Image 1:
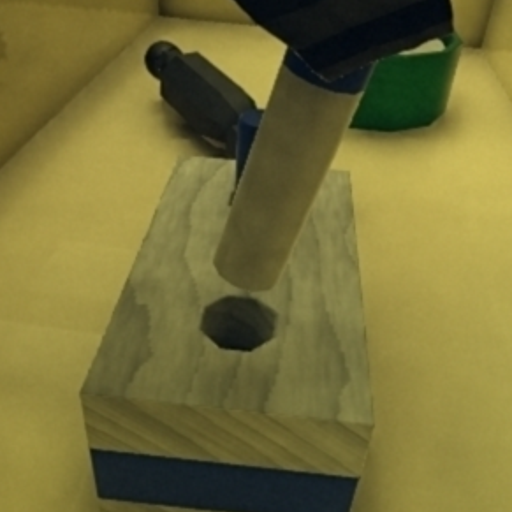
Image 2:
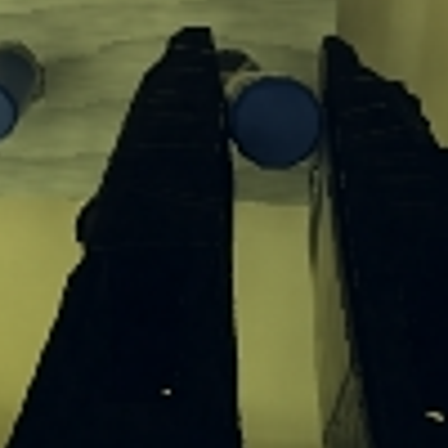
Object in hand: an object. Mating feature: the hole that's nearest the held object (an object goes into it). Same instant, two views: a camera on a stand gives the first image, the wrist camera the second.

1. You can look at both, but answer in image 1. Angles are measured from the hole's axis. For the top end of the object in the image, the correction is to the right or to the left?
left
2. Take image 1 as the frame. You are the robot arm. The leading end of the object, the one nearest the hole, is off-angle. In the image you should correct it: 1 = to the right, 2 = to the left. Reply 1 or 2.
1
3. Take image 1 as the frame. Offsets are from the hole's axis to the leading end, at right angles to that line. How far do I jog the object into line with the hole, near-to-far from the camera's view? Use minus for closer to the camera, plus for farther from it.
+3 mm
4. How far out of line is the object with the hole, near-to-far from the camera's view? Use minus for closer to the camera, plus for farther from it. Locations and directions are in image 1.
-3 mm
